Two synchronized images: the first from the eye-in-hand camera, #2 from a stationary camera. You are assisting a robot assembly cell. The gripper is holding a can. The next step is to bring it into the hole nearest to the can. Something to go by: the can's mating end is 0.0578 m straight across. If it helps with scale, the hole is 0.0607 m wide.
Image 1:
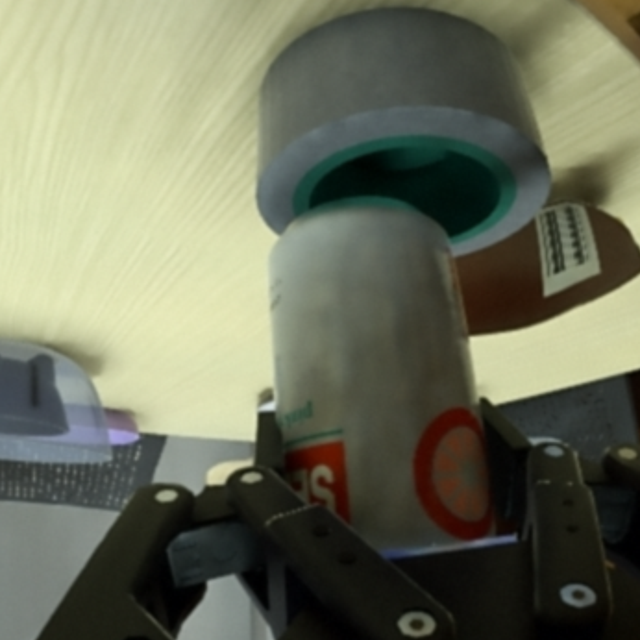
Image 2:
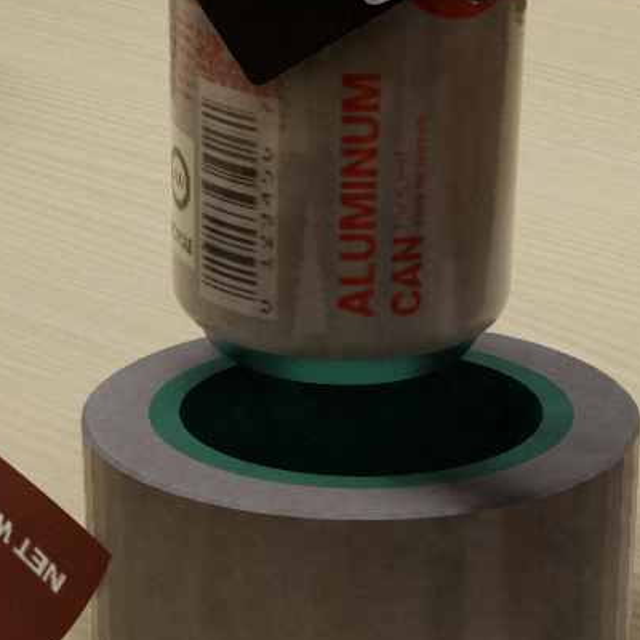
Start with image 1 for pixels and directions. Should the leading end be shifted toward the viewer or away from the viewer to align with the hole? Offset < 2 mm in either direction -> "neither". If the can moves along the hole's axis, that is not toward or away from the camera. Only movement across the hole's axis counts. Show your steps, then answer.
Image 1: leading end at [355, 235], hole at [405, 203]
Image 2: leading end at [340, 331], hole at [361, 408]
Let g be the gap along the axis, d the offset away from image 1's camera, and s the offset to the right in image 1
s ≈ -16.6 mm
In image 1 it looks 8.5 mm out along the axis: 0.86 g + 0.51 d + 0.03 s = 8.5
In image 2 it looks -3.7 mm across the axis (right is positive): -1.0 d - 0.05 s = -3.7
Solving: g = 7.8 mm, d = 4.5 mm
=> toward

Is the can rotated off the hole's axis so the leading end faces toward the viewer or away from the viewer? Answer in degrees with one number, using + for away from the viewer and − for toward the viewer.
2

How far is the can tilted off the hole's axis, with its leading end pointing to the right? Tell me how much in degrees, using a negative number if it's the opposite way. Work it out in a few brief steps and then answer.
Leading end at [355, 235]
50 mm back along its center line: [374, 388]
If it were straight, that would be at [363, 390]
The difference has a component of 12.0 px to the right
At about 3.47 px/mm, that's 12.0 / 3.47 = 3.5 mm
Its tail end leans asin(3.5 / 50) = 4° that way, so its leading end points to the left
=> -4

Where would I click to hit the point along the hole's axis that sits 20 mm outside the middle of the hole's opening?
[411, 261]

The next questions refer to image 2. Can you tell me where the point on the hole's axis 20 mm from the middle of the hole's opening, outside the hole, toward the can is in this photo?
[361, 294]

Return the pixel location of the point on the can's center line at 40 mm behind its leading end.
[345, 106]

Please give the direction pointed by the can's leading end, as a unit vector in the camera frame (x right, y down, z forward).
[-0.04, 0.87, 0.50]

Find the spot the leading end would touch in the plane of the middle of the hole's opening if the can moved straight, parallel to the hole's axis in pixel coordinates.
[340, 374]

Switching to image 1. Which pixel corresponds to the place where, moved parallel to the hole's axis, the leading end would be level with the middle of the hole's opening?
[354, 214]

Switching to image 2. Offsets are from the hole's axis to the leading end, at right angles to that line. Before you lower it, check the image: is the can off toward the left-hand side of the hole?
Yes

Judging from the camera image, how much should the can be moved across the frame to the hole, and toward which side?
3.6 mm toward the right

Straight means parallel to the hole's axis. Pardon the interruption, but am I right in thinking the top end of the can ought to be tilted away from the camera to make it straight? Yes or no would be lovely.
Yes

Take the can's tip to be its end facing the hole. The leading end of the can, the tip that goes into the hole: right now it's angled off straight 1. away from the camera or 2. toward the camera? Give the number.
1
